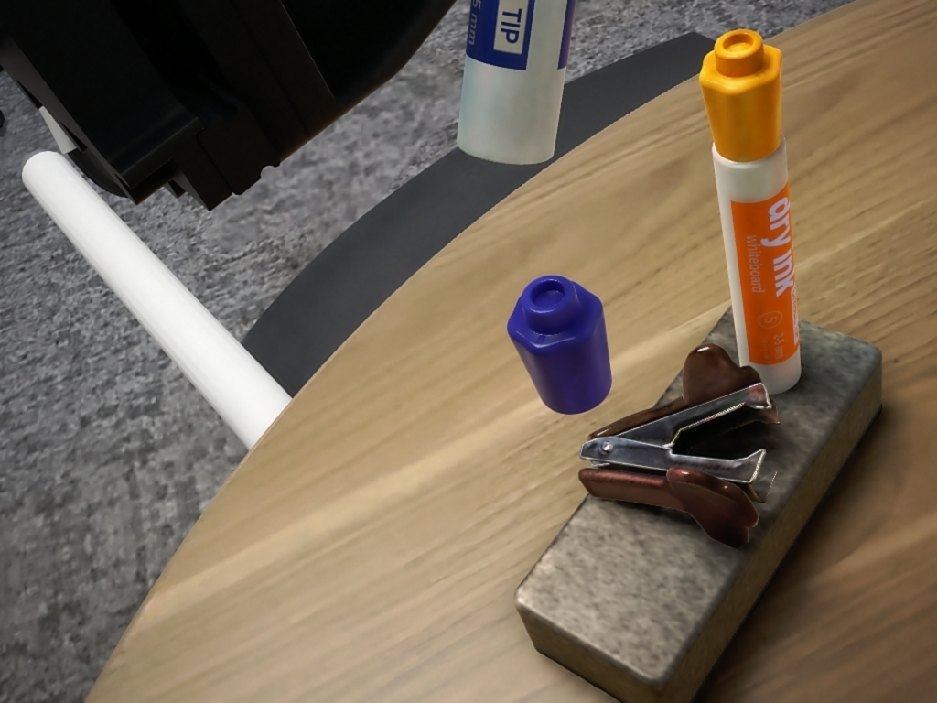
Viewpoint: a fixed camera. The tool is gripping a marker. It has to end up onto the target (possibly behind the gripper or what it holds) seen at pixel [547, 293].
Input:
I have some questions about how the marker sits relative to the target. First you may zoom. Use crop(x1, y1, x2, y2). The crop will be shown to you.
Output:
crop(300, 0, 770, 470)
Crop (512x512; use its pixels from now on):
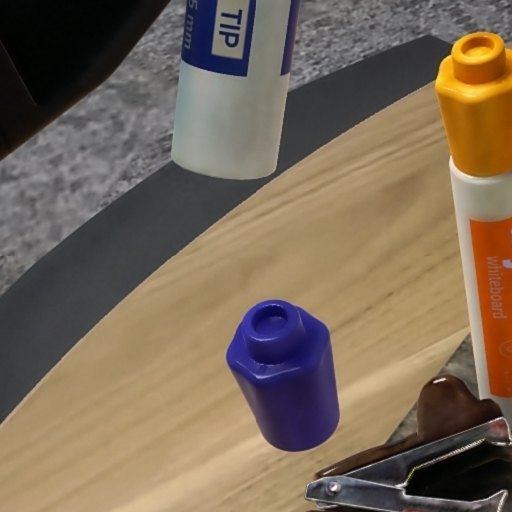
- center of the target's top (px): (269, 320)
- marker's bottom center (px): (223, 162)
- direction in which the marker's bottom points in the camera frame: [-0.11, 0.88, 0.46]
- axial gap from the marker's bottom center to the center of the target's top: 3.0 cm
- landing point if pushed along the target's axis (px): (262, 291)
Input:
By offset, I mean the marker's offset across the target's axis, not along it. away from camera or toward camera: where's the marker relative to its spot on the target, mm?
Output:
away from camera, 8 mm
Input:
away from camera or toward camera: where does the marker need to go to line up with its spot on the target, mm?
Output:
toward camera, 8 mm
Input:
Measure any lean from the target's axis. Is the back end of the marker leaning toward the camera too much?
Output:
No
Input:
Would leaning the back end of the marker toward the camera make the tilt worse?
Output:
No
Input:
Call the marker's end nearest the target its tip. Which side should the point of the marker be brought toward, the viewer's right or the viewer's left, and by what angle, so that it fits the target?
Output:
The viewer's right, 23°
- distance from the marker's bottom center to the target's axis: 0.8 cm
